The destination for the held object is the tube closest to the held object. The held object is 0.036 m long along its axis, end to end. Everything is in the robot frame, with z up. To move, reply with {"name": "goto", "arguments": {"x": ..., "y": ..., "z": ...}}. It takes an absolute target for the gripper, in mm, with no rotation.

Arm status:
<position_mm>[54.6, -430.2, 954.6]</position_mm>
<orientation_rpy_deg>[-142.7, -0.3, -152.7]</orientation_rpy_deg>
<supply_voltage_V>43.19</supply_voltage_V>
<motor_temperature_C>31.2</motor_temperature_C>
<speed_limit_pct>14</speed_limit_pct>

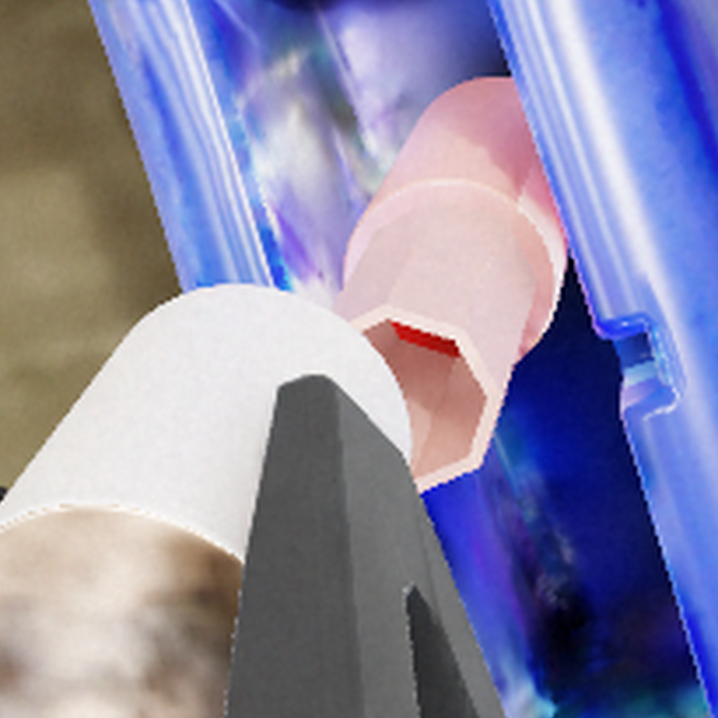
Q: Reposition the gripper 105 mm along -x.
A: {"name": "goto", "arguments": {"x": -50.4, "y": -430.2, "z": 954.6}}
